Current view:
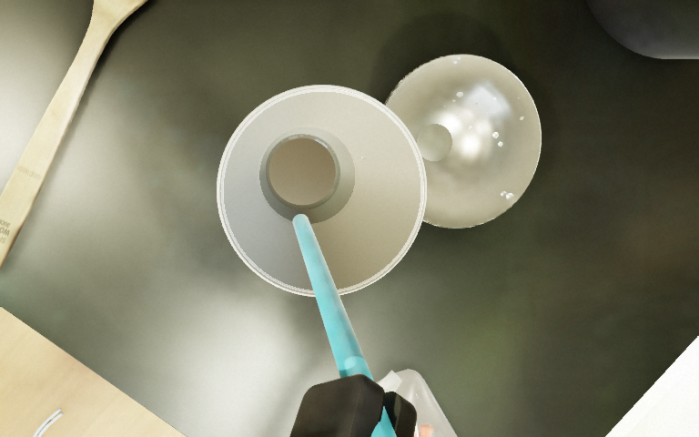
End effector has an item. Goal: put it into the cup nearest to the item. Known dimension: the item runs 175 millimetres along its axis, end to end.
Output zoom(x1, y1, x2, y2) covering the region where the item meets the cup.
zoom(70, 0, 470, 400)
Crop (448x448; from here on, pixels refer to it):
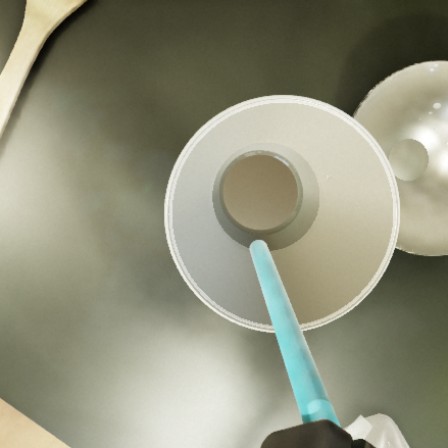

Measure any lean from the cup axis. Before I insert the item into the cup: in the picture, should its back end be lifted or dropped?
Lifted

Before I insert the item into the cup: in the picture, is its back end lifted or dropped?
Dropped

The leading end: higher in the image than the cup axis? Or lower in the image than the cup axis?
lower

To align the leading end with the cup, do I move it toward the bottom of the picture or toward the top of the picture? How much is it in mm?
12 mm up

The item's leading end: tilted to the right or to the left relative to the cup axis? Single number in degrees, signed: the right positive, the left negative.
-3.5

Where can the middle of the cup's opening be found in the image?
(286, 218)

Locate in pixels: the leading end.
(258, 247)

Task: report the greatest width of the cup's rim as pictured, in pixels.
227

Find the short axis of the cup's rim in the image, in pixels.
223

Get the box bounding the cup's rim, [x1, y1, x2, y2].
[170, 101, 395, 327]

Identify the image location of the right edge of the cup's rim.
(396, 216)

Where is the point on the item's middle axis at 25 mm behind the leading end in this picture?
(266, 269)

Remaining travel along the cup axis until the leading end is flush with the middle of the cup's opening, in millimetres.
Can't tell exactly from nearly end-on: about 0 to 18 mm. A side view would help.

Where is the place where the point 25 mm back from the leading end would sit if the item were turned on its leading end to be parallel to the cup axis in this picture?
(261, 258)

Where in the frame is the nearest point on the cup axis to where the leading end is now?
(286, 218)

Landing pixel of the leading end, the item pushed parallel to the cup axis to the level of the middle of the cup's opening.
(257, 246)

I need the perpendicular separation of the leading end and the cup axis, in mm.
16
